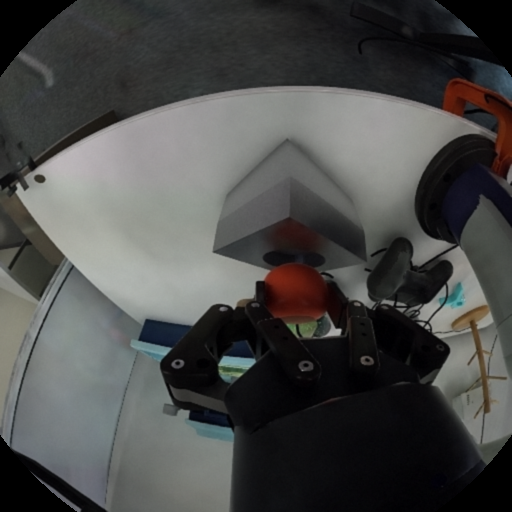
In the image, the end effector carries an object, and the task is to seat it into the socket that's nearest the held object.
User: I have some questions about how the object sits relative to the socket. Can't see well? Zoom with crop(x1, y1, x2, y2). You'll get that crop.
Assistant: crop(250, 230, 360, 340)
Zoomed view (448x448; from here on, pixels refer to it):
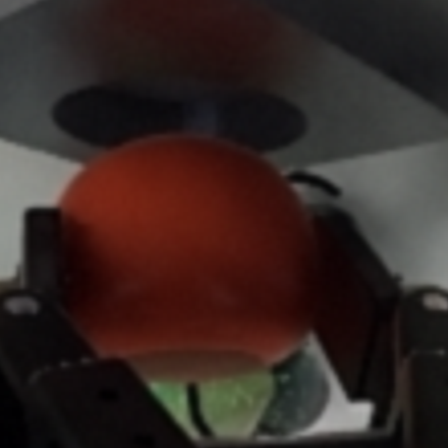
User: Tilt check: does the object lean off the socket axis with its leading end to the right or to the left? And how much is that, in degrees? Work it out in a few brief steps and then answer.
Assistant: Leading end at [174, 166]
30 mm back along its center line: [180, 301]
If it were straight, that would be at [165, 306]
The difference has a component of 13.7 px to the right
At about 4.93 px/mm, that's 13.7 / 4.93 = 2.8 mm
Its rear end leans asin(2.8 / 30) = 5° that way, so its leading end points to the left
=> 5° left
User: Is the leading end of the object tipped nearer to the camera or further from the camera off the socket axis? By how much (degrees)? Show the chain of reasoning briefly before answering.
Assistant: If it were straight, the object would be seen about 75° from end-on
It's seen about 64° from end-on
Its rear end leans 75 - 64 = 11° nearer to the camera, so its leading end points further from the camera
=> 11° further
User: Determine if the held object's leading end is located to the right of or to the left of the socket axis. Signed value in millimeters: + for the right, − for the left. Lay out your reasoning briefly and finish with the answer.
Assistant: Leading end at [174, 166], socket at [179, 124]
Gap along the axis ≈ 9.5 mm
Pushed straight in, it lands at [176, 124]
Its miss has a component of 3.2 px to the left
Scale that way ≈ 4.6 px/mm
Offset = 3.2 / 4.6 = 0.7 mm
=> -0.7
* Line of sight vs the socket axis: 72°
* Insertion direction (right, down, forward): [0.10, -0.94, 0.32]
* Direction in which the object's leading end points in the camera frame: [0.03, -0.86, 0.50]
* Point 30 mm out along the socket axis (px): [172, 261]
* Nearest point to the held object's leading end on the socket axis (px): [177, 166]
